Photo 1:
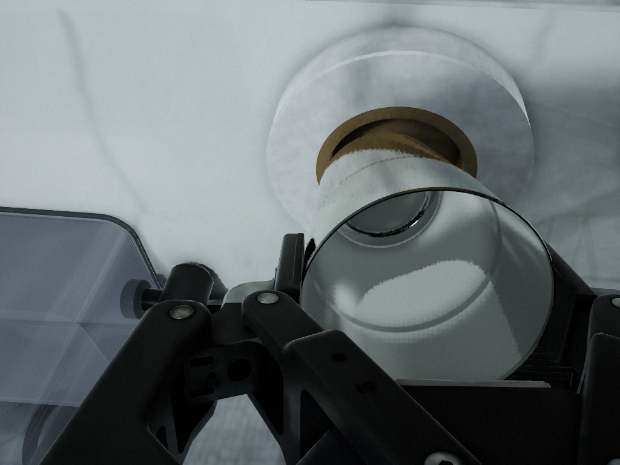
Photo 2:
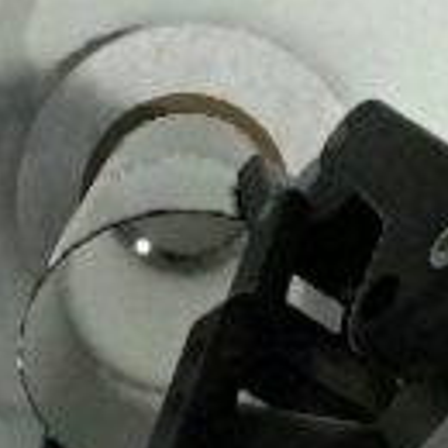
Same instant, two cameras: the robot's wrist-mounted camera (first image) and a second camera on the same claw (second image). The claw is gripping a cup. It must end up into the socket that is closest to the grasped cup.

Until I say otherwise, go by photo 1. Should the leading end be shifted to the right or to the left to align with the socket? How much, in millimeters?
6.0 mm right

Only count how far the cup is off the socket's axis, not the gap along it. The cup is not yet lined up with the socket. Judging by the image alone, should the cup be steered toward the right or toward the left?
Toward the right

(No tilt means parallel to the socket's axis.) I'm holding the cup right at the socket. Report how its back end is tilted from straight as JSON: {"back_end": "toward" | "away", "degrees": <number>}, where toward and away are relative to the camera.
{"back_end": "toward", "degrees": 23}

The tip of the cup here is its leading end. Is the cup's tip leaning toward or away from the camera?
It's leaning away from the camera.

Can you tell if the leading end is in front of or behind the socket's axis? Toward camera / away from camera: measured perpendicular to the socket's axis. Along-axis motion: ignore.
In front

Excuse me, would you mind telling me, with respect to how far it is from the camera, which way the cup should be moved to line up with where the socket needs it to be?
Farther from the camera

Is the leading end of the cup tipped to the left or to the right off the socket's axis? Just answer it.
Left

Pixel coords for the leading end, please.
(380, 189)

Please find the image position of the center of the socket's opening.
(394, 174)

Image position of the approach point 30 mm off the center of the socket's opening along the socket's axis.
(393, 220)

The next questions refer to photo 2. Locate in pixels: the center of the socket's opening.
(182, 204)

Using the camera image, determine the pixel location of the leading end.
(187, 193)

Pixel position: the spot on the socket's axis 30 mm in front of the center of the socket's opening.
(156, 208)

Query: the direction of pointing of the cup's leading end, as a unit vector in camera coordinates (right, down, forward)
[-0.03, -0.26, 0.96]

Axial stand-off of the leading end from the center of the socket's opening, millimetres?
12.7 mm

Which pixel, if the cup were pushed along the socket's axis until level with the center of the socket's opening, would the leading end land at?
(196, 192)

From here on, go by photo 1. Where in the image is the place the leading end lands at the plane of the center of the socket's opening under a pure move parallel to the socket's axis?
(381, 171)
